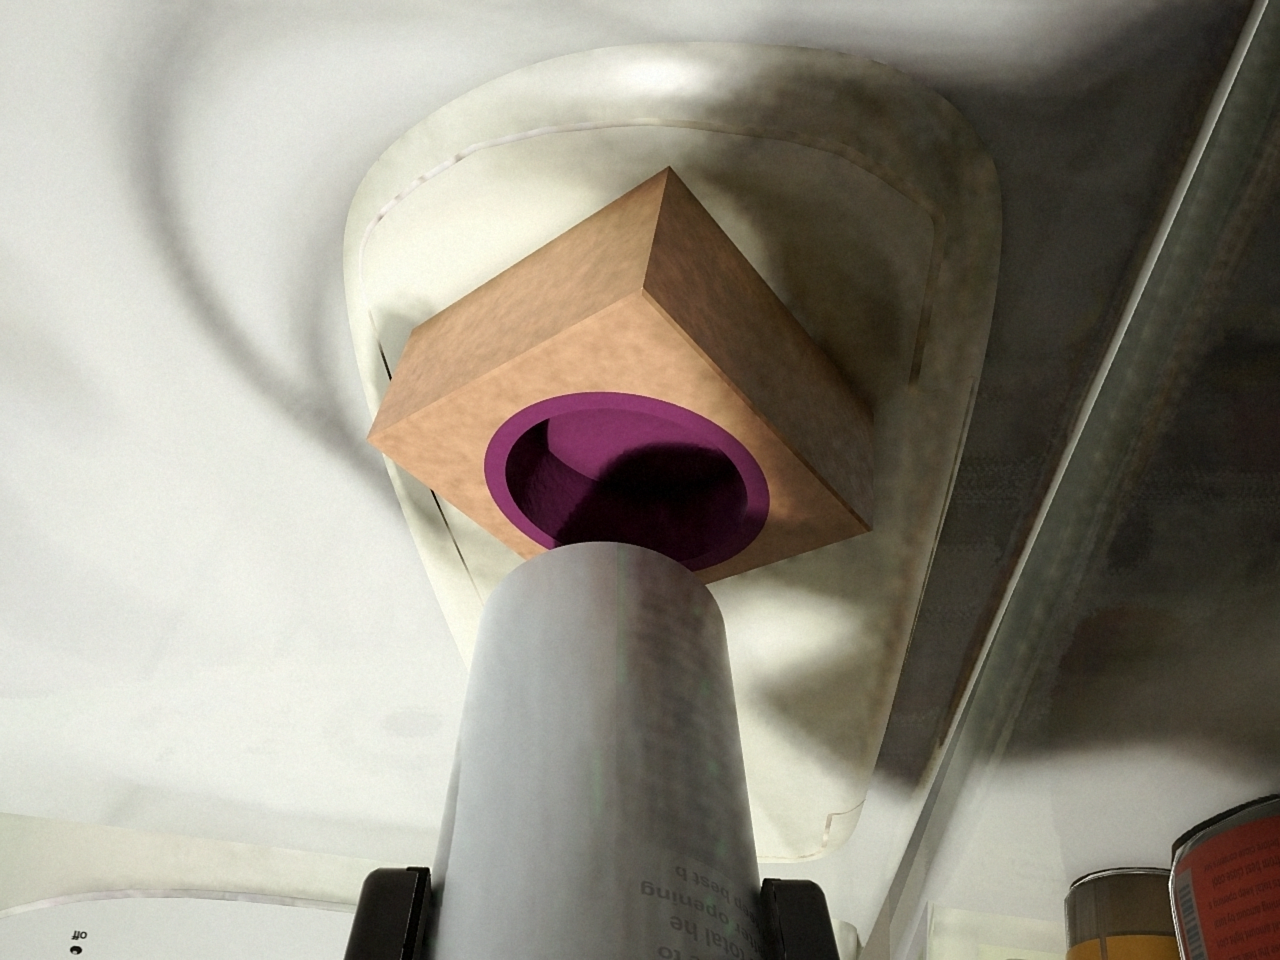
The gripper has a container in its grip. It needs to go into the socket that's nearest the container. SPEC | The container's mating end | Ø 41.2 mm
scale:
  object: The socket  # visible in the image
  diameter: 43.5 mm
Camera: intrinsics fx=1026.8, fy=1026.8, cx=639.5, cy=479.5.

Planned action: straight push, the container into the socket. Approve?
No. Tilt the container's back end 6.1° left and 21.1° to the far side, pivoting on its leading end. Shift the container 1 mm left and 6 mm to the near side. Then guide it straight in.
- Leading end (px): [602, 643]
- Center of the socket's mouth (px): [625, 493]
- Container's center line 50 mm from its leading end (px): [595, 904]
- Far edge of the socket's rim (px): [612, 560]
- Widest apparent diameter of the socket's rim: 245 px
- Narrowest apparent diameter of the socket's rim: 150 px
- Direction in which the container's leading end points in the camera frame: [-0.02, -0.51, 0.86]
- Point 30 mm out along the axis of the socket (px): [596, 638]
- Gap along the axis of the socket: 27 mm
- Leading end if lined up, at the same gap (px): [599, 623]
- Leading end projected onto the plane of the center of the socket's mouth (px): [626, 514]
